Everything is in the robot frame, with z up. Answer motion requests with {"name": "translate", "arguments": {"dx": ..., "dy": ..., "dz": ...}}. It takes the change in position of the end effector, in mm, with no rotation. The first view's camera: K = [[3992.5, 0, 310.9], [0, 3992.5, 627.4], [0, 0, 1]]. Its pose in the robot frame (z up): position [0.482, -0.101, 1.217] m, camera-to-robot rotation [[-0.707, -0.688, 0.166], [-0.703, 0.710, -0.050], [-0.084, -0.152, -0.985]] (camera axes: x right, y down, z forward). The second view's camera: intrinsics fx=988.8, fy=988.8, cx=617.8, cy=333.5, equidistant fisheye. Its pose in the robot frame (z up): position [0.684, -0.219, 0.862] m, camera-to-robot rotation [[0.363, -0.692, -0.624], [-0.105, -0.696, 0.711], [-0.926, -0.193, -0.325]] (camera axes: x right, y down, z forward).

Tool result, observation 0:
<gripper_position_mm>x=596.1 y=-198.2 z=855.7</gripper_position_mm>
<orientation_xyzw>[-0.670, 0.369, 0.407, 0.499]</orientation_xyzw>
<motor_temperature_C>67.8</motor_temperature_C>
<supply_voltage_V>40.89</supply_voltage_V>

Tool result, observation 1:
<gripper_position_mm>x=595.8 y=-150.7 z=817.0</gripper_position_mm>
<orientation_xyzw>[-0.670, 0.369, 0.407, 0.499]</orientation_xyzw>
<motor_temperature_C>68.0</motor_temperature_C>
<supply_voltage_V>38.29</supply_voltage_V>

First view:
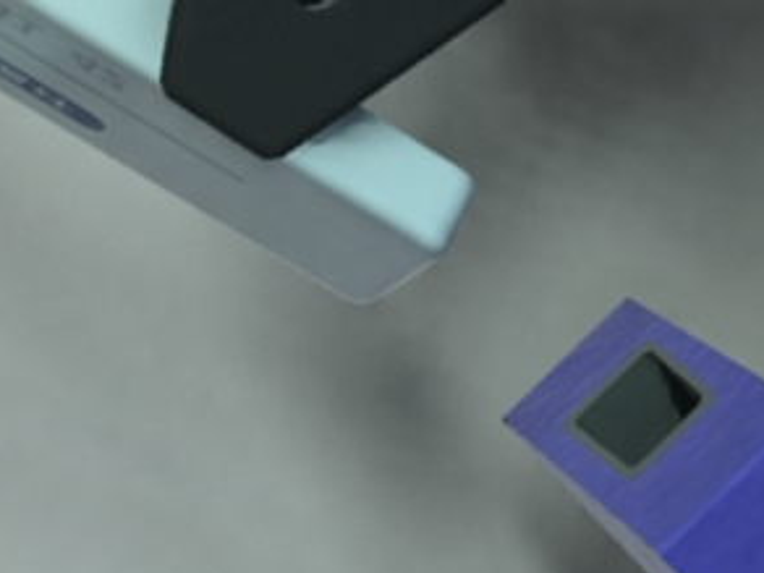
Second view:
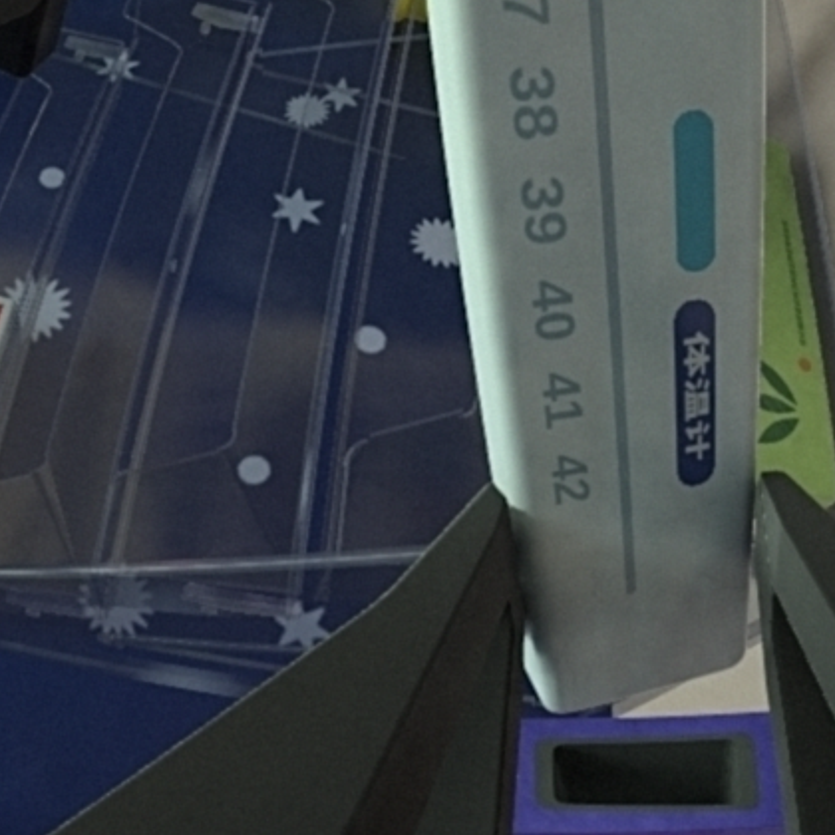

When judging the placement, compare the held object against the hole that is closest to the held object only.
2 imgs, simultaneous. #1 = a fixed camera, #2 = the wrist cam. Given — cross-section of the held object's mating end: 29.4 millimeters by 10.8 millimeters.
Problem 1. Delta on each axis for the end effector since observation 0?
x=-0.3 y=47.5 z=-38.7
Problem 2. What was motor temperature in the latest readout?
68.0 C
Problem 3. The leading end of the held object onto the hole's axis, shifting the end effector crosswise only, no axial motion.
{"name": "translate", "arguments": {"dx": -0.2, "dy": -4.7, "dz": 0.6}}
